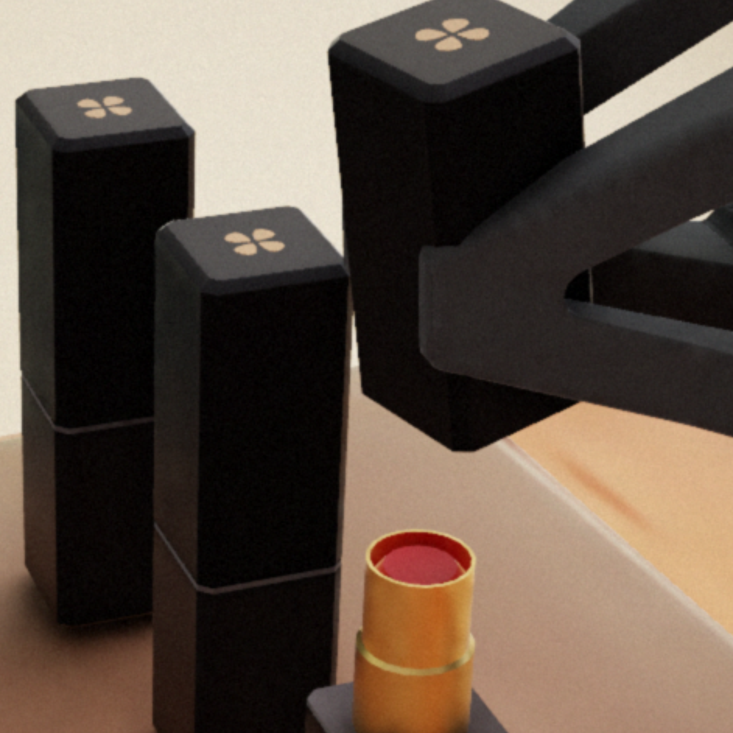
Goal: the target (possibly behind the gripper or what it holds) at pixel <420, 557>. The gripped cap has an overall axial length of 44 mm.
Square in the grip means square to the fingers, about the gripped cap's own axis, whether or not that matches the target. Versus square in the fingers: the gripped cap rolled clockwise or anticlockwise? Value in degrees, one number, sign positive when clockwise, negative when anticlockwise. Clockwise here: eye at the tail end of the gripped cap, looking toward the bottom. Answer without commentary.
-13

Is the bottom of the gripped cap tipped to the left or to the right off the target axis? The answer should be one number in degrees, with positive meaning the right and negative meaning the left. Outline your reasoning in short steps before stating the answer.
Bottom at (478, 388)
30 mm back along its center line: (461, 152)
If it were straight, that would be at (496, 146)
The difference has a component of 34.7 px to the left
At about 9.19 px/mm, that's 34.7 / 9.19 = 3.8 mm
Its tail end leans asin(3.8 / 30) = 7° that way, so its bottom points to the right
Answer: +7

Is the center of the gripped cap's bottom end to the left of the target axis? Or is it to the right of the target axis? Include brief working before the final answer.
Bottom at (478, 388), target at (420, 557)
Gap along the axis ≈ 23.9 mm
Pushed straight on, it lands at (466, 566)
Its miss has a component of 46.0 px to the right
Scale that way ≈ 8.42 px/mm
Offset = 46.0 / 8.42 = 5.5 mm
Answer: Right

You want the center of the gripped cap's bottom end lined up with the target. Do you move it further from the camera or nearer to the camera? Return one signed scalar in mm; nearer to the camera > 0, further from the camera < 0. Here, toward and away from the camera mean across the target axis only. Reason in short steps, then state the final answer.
Bottom at (478, 388), target at (420, 557)
Gap along the axis ≈ 23.9 mm
Pushed straight on, it lands at (466, 566)
Its miss has a component of 5.1 px nearer to the camera
Scale that way ≈ 4.41 px/mm
Offset = 5.1 / 4.41 = 1.2 mm
Answer: -1.2

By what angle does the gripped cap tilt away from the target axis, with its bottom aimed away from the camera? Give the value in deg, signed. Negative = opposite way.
+3

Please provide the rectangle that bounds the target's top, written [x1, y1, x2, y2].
[365, 529, 475, 587]

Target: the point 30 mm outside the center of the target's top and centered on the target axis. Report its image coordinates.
(434, 333)

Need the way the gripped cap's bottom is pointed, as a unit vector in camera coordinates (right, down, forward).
[0.08, 0.83, 0.56]
